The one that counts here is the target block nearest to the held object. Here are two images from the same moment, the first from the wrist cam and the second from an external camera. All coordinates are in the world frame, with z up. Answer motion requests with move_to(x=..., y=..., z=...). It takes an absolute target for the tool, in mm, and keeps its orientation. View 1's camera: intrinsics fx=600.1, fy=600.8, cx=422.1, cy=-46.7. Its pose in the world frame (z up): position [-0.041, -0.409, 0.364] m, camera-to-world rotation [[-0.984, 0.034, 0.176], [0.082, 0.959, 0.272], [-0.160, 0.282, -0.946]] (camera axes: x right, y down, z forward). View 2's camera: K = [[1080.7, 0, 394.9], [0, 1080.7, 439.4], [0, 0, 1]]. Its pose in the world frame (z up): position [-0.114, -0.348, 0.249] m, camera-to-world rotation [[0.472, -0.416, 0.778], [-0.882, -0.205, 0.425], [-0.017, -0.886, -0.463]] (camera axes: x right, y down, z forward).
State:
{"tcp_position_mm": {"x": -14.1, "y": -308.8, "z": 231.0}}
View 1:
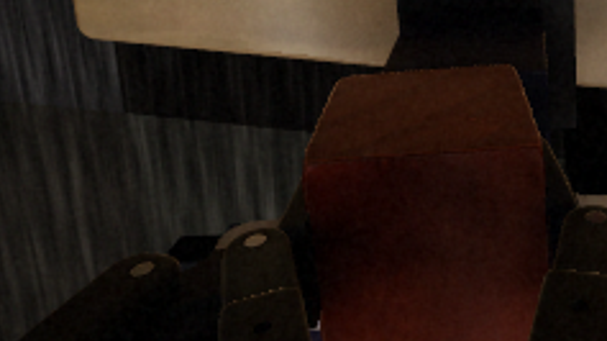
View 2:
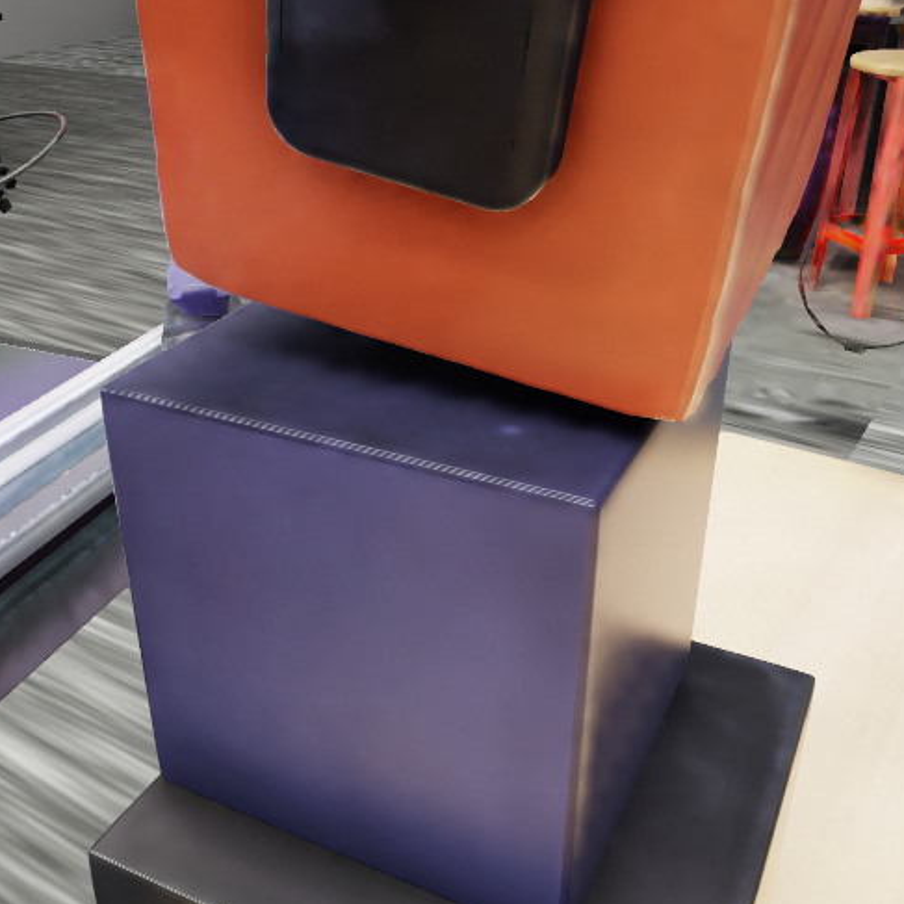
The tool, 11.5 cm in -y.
move_to(x=-14.1, y=-423.8, z=231.0)

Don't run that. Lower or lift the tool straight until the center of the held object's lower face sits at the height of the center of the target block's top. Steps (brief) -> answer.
Now at {"x": -14.1, "y": -308.8, "z": 231.0}
Move by {"x": 0.0, "y": 0.0, "z": -9.1}
x: -14.1 + 0.0 = -14.1
y: -308.8 + 0.0 = -308.8
z: 231.0 - 9.1 = 221.9
=> move_to(x=-14.1, y=-308.8, z=221.9)
